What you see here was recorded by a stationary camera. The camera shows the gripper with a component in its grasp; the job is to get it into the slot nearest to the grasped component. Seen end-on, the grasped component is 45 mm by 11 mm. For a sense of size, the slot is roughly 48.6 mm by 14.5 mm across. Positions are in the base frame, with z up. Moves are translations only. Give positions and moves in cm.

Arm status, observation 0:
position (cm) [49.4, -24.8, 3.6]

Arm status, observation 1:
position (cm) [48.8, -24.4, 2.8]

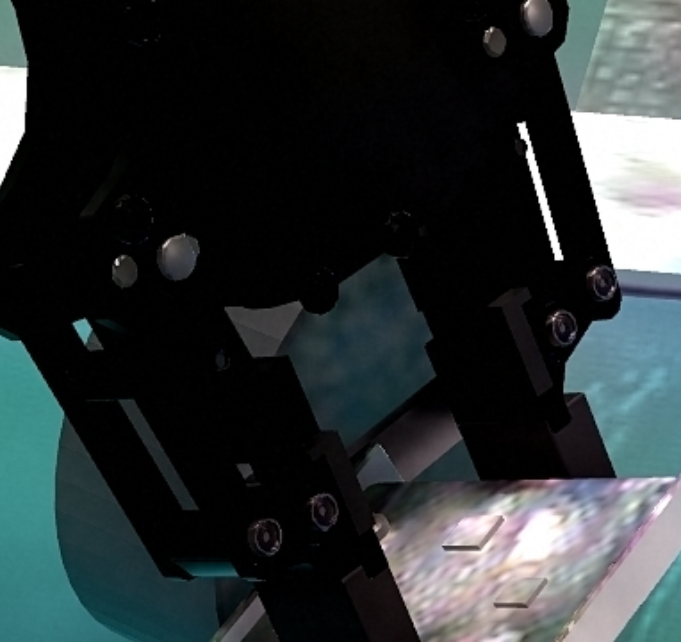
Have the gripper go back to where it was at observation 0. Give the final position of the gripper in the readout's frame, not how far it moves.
[49.4, -24.8, 3.6]
